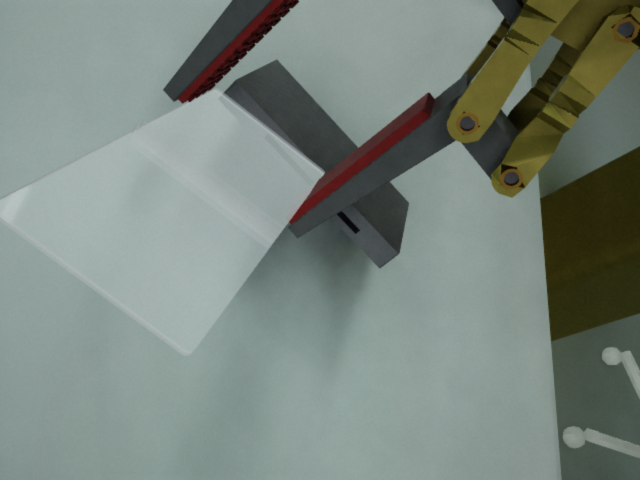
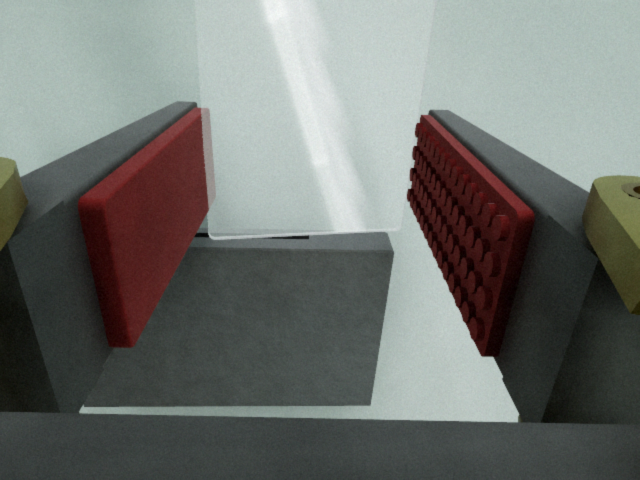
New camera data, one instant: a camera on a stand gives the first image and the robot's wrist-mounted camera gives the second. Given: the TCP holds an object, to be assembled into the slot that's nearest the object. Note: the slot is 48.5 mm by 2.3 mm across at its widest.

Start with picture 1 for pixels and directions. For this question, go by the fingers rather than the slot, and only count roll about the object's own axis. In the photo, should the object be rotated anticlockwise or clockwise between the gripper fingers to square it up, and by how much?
It should be rotated 13° clockwise between the fingers.
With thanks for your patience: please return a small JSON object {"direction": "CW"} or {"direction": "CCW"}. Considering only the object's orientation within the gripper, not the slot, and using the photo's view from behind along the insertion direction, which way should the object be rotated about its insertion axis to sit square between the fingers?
{"direction": "CW"}
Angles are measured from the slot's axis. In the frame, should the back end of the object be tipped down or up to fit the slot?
up
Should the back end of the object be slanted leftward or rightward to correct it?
It should be slanted rightward.
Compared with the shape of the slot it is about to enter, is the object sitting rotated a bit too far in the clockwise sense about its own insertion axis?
No
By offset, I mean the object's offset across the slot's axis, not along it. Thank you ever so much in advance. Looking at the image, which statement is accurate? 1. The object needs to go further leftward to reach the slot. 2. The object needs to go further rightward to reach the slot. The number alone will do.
2
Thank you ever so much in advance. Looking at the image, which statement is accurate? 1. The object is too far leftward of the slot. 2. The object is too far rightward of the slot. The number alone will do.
1
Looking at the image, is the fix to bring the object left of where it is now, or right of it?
The fix is to bring it right.
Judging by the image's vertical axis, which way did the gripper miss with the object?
Up
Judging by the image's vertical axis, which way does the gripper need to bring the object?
Down
